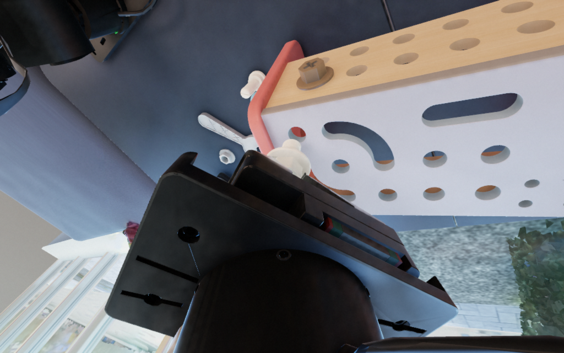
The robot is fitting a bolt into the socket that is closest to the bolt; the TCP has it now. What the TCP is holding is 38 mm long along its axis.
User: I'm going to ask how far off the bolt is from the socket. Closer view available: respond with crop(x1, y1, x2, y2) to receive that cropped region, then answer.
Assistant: crop(250, 90, 350, 190)
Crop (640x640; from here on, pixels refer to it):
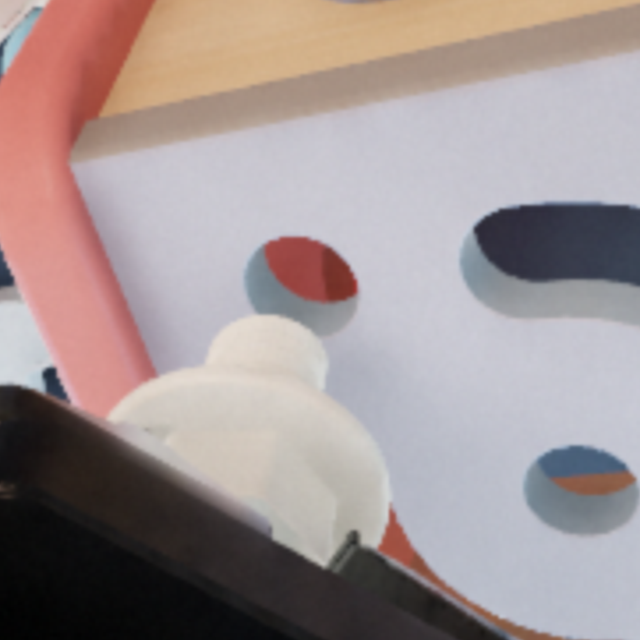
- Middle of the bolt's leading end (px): (273, 353)
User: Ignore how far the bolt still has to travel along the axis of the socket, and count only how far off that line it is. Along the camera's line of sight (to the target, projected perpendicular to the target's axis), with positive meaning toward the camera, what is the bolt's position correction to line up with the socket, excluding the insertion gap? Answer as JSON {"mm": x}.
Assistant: {"mm": -3.0}
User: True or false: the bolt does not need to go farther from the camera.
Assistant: False
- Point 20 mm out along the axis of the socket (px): (257, 376)
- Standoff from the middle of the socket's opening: 18.3 mm
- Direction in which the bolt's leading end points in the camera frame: [0.16, -0.67, 0.72]
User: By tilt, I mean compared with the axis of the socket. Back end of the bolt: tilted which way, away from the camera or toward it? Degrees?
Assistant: Toward the camera, 3°
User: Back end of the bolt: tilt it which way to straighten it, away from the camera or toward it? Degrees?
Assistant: Away from the camera, 3°
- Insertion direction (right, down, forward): [0.30, -0.65, 0.69]
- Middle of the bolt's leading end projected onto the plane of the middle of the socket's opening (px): (312, 273)
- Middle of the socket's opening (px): (301, 289)
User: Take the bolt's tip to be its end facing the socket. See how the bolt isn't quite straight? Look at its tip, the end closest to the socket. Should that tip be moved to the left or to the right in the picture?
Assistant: Right
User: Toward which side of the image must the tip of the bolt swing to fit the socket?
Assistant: Right
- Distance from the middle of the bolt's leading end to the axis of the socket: 3.0 mm
